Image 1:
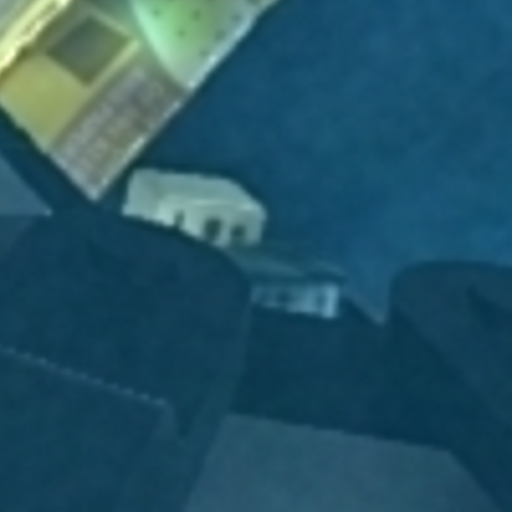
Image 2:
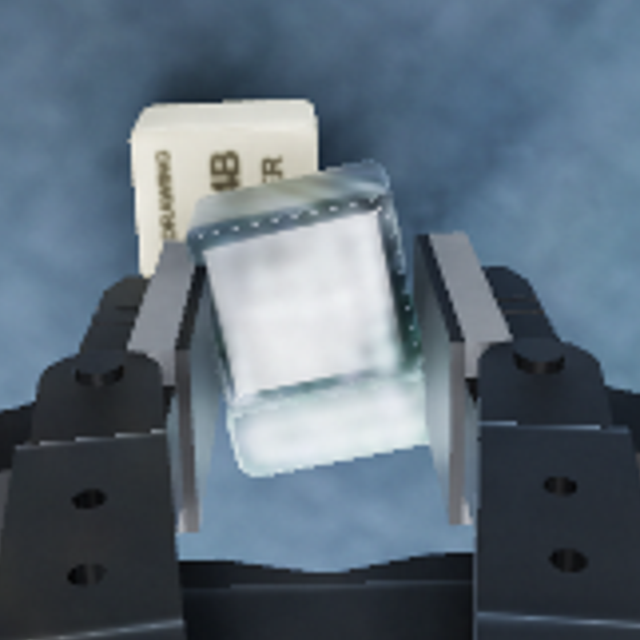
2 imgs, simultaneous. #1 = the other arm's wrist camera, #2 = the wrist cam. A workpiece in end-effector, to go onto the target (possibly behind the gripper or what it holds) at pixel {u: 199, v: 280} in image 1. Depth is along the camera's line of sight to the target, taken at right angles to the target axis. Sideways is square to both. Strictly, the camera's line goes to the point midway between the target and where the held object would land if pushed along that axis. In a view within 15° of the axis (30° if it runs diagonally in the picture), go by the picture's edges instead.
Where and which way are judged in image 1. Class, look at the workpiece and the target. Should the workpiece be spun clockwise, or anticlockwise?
clockwise
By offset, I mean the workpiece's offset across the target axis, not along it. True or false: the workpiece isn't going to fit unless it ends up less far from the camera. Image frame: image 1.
True
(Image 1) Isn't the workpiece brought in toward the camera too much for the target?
No
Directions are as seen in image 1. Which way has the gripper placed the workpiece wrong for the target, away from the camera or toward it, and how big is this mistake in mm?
Away from the camera, 11.8 mm.
